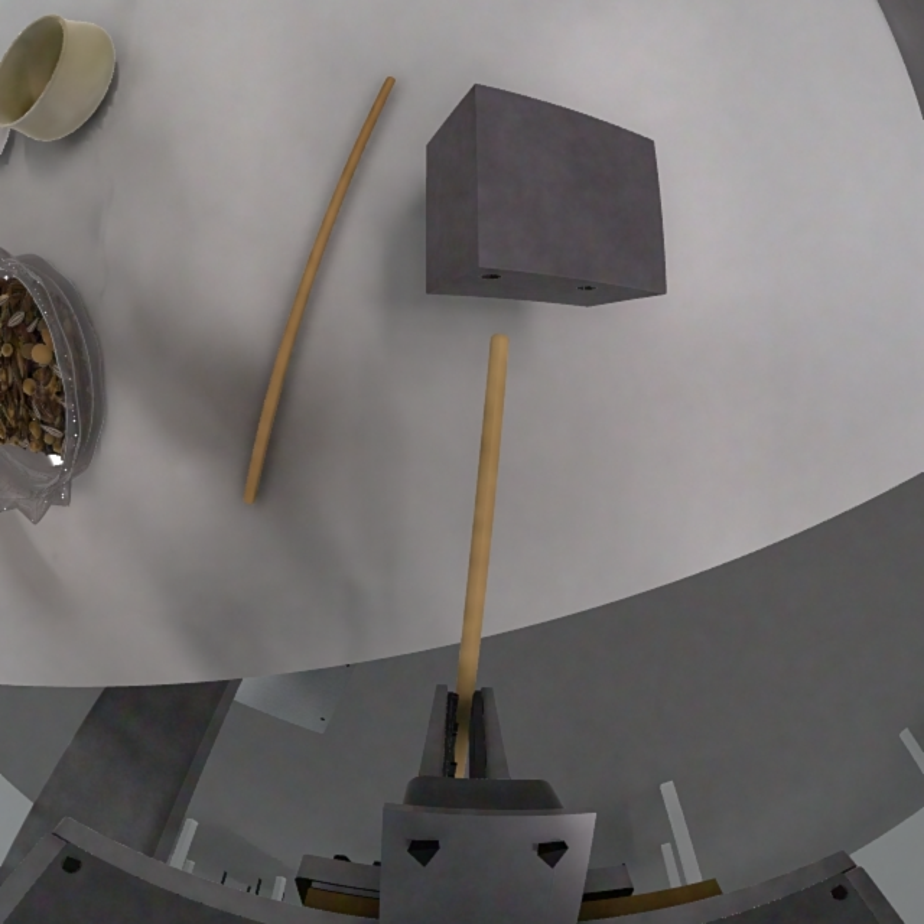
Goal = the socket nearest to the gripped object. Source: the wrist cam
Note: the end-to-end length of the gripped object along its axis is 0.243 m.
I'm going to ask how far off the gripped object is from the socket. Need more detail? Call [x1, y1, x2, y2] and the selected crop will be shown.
[400, 230, 610, 440]
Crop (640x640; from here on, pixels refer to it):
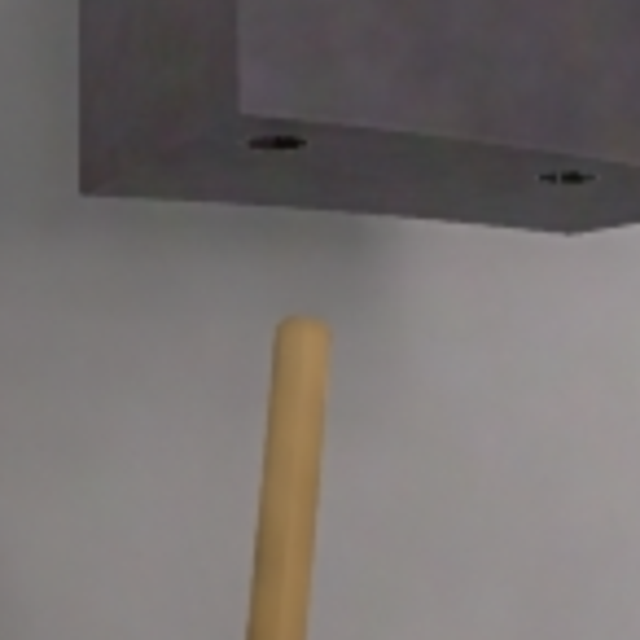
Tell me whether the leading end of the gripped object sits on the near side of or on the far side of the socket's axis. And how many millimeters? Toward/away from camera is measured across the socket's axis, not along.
7.0 mm to the near side
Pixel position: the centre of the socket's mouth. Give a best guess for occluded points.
(275,143)
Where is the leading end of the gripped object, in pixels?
(304,318)
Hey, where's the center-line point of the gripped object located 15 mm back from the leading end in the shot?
(289,491)
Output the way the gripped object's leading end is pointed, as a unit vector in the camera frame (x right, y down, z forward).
[0.08, -0.97, -0.24]
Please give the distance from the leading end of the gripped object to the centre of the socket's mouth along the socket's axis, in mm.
16.8
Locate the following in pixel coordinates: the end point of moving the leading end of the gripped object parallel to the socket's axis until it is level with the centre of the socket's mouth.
(301,126)
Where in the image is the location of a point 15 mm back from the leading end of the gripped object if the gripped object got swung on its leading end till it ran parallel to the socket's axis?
(305,492)
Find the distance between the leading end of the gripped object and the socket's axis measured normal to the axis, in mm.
7.4
